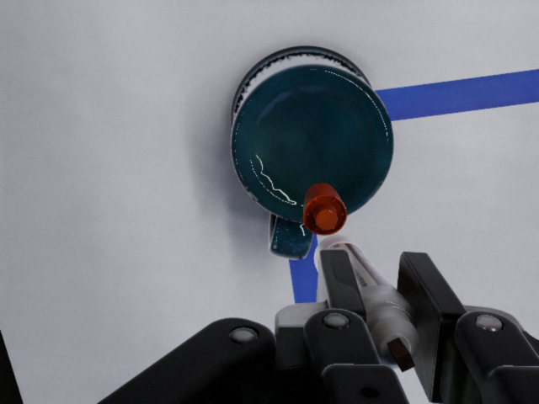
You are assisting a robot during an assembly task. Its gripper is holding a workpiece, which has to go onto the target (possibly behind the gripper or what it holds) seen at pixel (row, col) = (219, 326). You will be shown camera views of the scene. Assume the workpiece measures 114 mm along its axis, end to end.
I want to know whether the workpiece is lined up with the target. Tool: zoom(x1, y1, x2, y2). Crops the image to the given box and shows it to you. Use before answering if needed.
zoom(270, 180, 400, 310)
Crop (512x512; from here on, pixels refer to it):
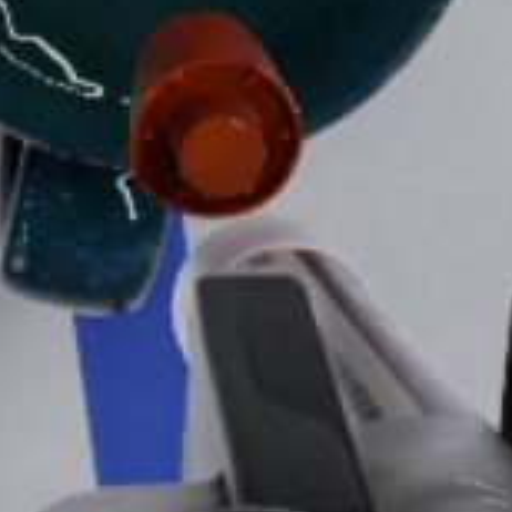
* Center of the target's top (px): [221, 157]
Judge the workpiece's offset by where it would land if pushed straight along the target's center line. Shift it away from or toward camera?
Toward
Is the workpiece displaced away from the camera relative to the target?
Yes
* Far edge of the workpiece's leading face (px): [288, 394]
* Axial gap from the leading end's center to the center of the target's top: 24.9 mm
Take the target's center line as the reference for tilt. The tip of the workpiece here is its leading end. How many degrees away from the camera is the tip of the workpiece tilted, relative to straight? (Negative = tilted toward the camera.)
12°
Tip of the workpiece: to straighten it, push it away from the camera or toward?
Toward
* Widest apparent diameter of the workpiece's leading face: 186 px
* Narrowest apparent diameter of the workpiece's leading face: 181 px
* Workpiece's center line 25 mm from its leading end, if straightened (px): [294, 422]
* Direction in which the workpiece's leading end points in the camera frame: [-0.02, -0.10, 0.99]
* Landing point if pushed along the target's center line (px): [239, 211]
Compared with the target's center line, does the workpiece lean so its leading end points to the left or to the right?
Left
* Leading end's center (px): [264, 307]
